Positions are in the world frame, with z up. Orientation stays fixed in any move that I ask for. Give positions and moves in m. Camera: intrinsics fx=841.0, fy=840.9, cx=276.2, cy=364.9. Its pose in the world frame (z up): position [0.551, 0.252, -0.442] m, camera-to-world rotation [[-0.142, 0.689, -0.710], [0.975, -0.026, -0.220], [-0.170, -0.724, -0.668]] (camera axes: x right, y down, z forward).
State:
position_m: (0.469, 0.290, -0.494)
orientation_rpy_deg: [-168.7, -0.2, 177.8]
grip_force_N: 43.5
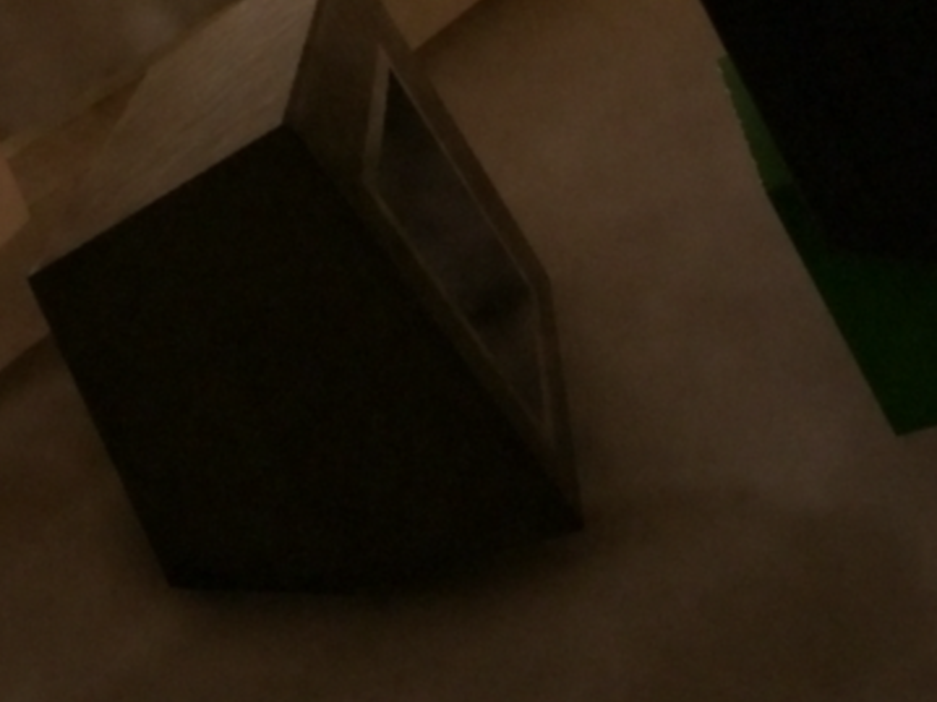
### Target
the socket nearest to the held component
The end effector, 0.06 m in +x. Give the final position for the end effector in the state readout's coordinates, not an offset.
(0.529, 0.290, -0.494)
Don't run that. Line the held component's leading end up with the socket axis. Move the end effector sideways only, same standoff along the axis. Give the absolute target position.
(0.461, 0.284, -0.482)
